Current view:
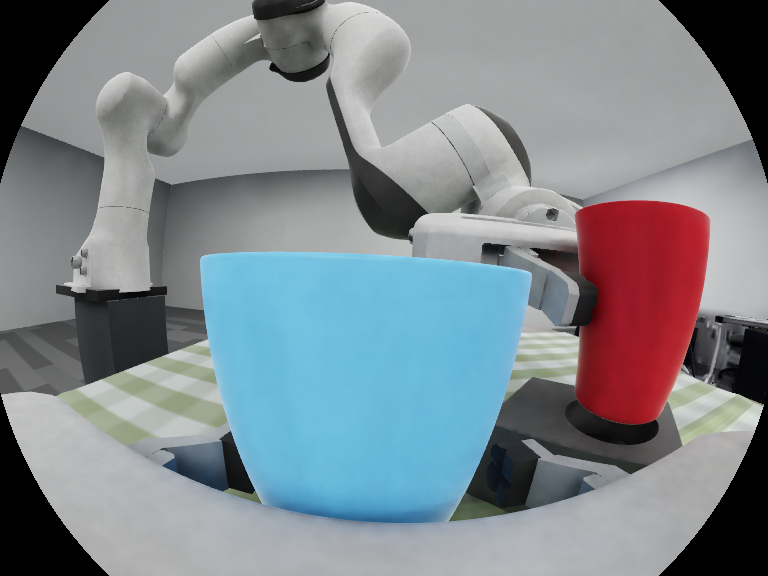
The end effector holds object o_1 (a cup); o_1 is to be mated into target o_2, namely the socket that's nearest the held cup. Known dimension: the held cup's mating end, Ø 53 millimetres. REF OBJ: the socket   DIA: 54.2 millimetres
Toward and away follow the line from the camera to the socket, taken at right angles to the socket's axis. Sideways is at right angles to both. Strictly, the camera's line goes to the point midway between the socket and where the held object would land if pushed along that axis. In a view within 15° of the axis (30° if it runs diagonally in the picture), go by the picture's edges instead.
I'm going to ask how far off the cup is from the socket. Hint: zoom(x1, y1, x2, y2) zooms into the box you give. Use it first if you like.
zoom(388, 196, 768, 576)
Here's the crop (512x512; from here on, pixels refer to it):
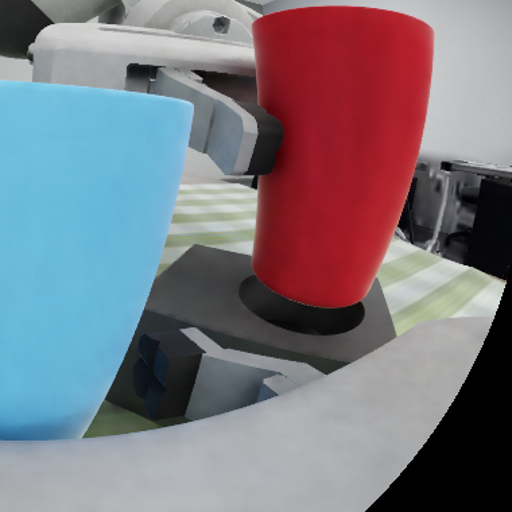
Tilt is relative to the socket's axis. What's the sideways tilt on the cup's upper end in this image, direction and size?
Right, 2°
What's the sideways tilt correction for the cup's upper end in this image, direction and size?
Left, 2°
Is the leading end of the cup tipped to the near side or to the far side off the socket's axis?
far side
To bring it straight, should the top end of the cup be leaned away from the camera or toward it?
Lean it 2 degrees away from the camera.
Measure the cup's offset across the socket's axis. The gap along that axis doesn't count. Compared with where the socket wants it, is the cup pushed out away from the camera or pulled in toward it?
Pulled in
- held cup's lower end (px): (309, 276)
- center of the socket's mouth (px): (302, 298)
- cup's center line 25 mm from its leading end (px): (328, 207)
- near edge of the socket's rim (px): (291, 331)
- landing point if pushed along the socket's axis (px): (300, 307)
